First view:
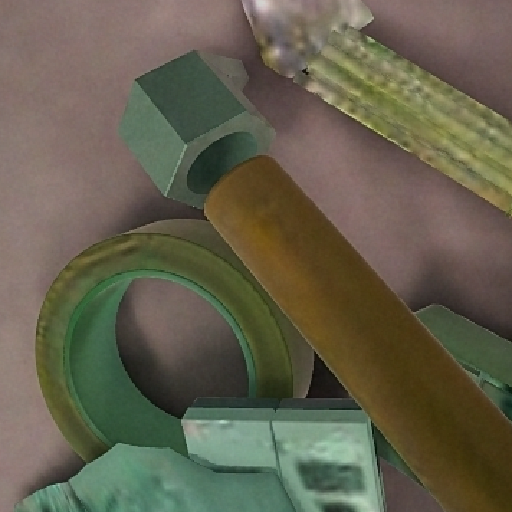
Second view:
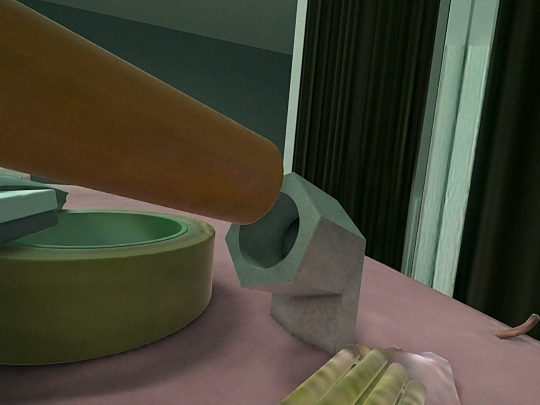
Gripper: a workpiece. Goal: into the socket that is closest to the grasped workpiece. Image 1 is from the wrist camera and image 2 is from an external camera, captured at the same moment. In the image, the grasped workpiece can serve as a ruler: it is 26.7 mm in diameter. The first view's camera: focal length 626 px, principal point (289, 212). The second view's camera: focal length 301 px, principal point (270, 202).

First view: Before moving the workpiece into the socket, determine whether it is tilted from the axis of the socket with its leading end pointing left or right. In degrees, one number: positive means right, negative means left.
-1

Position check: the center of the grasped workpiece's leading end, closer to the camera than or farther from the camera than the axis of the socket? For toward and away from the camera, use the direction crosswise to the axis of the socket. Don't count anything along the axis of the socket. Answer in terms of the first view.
Closer

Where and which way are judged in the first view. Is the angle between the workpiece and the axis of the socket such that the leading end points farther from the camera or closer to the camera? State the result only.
Closer

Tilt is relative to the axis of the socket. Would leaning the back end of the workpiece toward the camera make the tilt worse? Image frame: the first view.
No
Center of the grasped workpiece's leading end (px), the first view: (238, 184)
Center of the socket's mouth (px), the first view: (223, 163)
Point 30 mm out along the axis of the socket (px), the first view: (276, 229)
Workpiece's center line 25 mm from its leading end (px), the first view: (290, 246)
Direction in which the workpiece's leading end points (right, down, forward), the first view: [-0.62, -0.71, 0.32]
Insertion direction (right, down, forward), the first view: [-0.59, -0.70, 0.40]
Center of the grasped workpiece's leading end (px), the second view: (252, 182)
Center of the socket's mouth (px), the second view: (266, 228)
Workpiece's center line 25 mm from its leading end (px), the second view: (179, 154)
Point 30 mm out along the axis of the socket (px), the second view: (195, 200)
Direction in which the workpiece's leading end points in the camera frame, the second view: [0.68, 0.23, 0.70]
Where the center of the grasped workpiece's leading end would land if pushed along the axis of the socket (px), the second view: (285, 199)
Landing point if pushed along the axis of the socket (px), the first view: (209, 149)

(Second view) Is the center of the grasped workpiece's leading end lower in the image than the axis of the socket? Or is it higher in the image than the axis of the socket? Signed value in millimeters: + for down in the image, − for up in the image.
-11.6

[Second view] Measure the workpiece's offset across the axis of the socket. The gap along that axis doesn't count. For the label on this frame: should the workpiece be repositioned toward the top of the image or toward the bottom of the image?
Bottom
